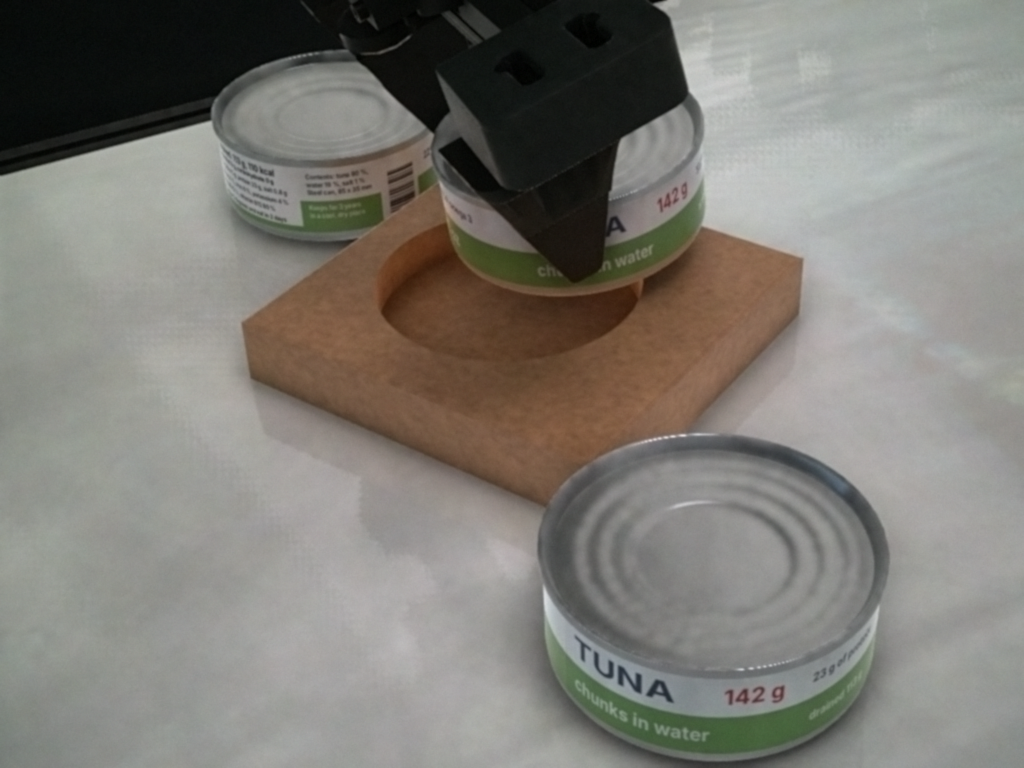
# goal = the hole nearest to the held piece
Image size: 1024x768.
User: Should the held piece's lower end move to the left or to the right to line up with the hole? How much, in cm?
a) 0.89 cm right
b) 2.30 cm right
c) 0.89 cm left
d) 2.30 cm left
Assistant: d

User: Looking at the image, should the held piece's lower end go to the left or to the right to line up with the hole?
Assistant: left

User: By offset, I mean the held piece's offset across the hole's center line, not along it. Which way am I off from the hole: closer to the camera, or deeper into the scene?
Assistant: Deeper into the scene.

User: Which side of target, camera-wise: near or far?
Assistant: Far.

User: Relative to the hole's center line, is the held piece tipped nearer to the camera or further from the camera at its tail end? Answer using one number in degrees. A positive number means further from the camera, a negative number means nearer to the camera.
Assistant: -3

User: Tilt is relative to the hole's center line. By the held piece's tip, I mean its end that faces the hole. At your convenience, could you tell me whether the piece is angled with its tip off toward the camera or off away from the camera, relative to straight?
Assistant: Away

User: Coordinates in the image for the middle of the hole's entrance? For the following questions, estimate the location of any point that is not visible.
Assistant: (508, 281)

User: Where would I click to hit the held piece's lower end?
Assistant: (578, 223)

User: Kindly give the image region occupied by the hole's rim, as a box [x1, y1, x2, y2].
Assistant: [375, 211, 642, 361]

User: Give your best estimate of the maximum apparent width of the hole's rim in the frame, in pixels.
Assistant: 268 px

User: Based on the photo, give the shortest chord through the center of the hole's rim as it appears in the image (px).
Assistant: 148 px

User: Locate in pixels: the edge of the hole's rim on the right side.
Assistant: (642, 276)

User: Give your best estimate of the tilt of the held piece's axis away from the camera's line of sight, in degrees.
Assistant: 56°

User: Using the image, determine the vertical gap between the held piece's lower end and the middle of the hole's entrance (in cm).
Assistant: 0.68 cm

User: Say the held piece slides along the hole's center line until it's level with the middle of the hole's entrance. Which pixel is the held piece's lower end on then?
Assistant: (578, 241)
